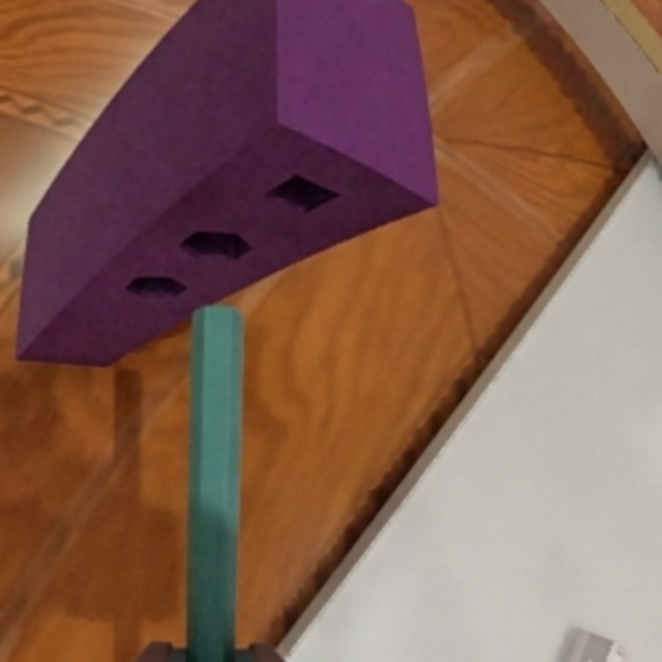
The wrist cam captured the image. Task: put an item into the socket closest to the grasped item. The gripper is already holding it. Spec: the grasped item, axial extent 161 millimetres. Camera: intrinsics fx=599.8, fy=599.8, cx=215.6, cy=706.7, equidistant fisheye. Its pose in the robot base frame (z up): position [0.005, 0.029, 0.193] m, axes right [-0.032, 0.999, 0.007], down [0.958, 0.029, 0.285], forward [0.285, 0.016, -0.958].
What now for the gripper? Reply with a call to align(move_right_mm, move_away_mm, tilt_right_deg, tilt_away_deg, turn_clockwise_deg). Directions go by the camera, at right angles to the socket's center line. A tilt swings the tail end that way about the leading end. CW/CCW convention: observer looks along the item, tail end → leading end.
align(-0.8, 2.1, -1, -2, 0)

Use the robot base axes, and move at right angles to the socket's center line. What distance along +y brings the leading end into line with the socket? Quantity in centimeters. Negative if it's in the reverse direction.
-0.09

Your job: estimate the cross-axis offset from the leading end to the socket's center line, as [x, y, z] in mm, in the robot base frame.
[0.0, -0.9, -2.1]

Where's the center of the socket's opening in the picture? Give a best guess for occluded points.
(215, 246)

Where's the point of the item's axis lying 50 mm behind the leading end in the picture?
(211, 590)

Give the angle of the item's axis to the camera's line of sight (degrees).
71°

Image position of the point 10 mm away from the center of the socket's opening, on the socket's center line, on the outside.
(213, 293)

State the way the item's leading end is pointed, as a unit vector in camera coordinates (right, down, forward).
[0.02, -0.95, -0.32]

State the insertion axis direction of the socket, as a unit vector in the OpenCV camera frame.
[0.03, -0.96, -0.29]

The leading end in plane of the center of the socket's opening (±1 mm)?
No

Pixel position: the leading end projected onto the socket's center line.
(213, 316)

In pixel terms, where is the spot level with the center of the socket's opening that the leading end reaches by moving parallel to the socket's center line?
(220, 241)
